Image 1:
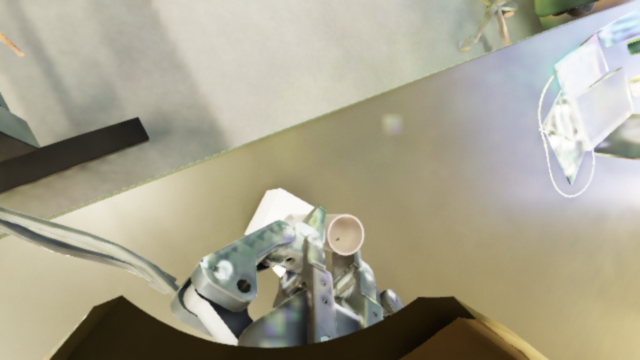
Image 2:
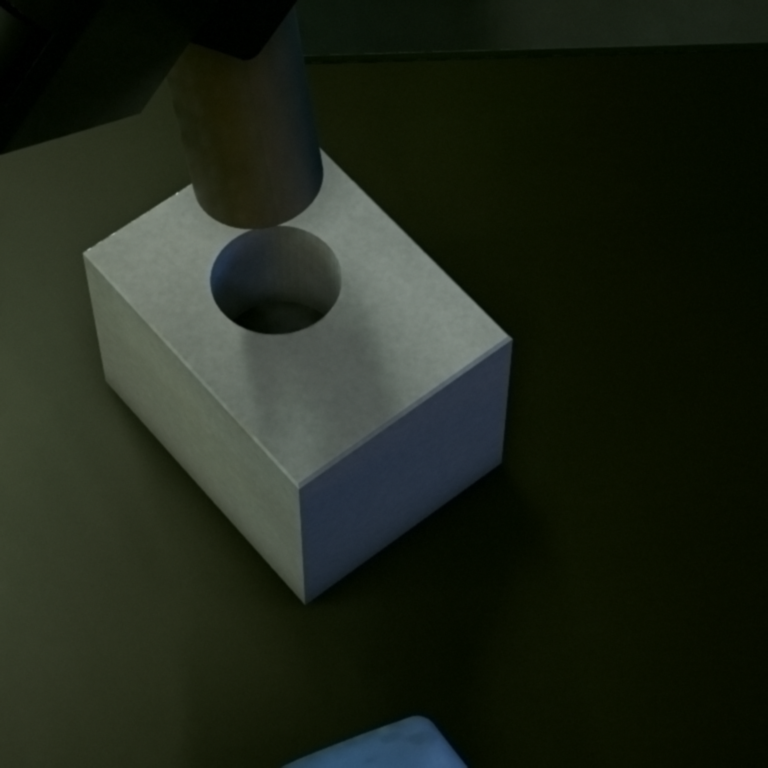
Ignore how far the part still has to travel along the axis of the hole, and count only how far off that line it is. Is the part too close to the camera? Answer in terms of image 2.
No.

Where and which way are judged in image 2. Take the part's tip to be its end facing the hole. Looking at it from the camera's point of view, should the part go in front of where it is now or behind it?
front

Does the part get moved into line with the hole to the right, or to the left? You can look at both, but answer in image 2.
right

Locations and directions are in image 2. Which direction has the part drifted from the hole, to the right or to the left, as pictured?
It has drifted to the left.

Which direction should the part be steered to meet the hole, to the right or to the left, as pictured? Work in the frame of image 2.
It should be steered to the right.

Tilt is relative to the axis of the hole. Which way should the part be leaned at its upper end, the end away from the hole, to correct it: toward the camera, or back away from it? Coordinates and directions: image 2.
Toward the camera

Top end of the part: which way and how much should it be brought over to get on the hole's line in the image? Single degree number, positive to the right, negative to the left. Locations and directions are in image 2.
5°

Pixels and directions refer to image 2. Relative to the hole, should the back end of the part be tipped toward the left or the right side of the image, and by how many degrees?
Toward the right side, 5 degrees
